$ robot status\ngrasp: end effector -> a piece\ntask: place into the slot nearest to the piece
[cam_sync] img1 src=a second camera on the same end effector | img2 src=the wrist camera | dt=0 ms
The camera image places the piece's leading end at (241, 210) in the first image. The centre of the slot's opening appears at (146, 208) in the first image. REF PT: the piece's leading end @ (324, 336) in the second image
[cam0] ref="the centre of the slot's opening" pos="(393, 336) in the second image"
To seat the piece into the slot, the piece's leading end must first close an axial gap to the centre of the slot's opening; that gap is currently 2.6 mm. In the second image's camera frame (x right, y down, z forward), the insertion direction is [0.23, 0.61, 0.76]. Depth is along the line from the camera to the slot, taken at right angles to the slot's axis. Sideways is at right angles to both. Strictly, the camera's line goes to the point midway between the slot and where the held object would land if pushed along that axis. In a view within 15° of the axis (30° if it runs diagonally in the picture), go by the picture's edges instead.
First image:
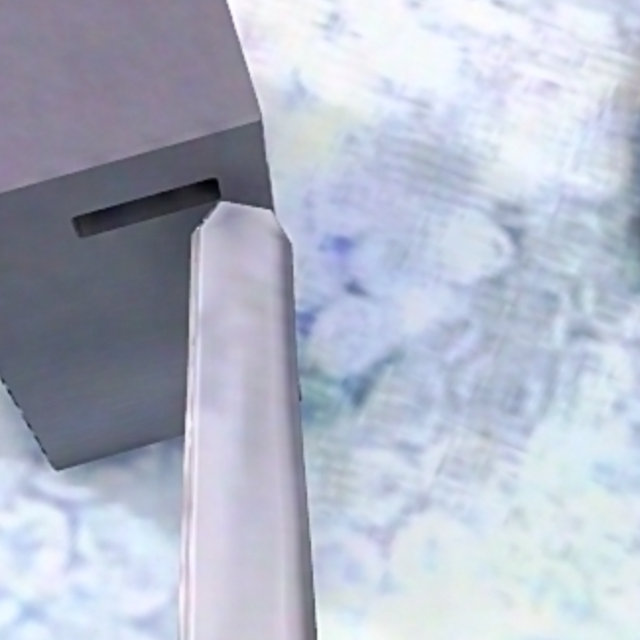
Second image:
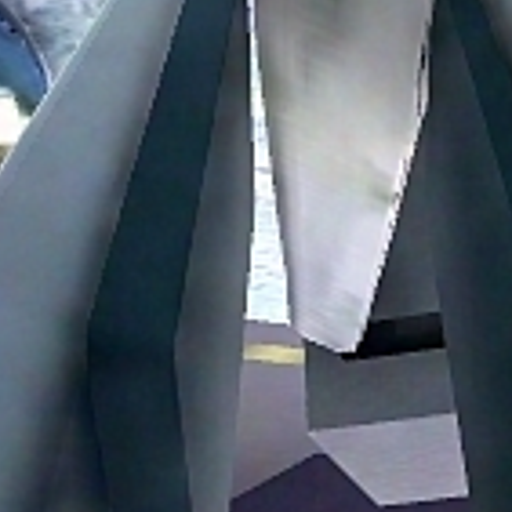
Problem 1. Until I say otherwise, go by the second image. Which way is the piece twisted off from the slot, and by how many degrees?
Clockwise, 29°
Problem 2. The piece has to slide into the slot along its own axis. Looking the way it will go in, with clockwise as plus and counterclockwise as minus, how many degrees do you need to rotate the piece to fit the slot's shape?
-29°
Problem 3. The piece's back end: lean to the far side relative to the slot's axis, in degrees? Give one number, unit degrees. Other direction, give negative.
-7
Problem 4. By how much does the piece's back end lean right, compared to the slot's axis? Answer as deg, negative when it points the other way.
13
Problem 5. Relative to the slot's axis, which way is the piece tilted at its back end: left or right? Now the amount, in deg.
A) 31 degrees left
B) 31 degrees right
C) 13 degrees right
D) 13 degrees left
C
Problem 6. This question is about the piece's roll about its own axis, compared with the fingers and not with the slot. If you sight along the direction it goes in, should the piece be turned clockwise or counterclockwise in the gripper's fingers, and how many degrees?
Counterclockwise, 26 degrees
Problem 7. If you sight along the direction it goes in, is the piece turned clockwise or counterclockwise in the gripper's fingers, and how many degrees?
Clockwise, 26 degrees
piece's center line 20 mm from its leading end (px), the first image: (245, 416)
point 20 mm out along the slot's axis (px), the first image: (203, 406)
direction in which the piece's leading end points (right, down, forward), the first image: [-0.02, -0.95, 0.32]
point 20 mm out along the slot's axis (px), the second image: (362, 277)
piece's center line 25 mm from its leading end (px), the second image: (329, 257)
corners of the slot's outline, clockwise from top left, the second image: (338, 326), (445, 310), (449, 347), (341, 362)
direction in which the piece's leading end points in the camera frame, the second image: [-0.02, 0.62, 0.78]
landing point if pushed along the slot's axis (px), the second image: (329, 343)
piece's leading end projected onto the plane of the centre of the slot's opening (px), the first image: (234, 185)
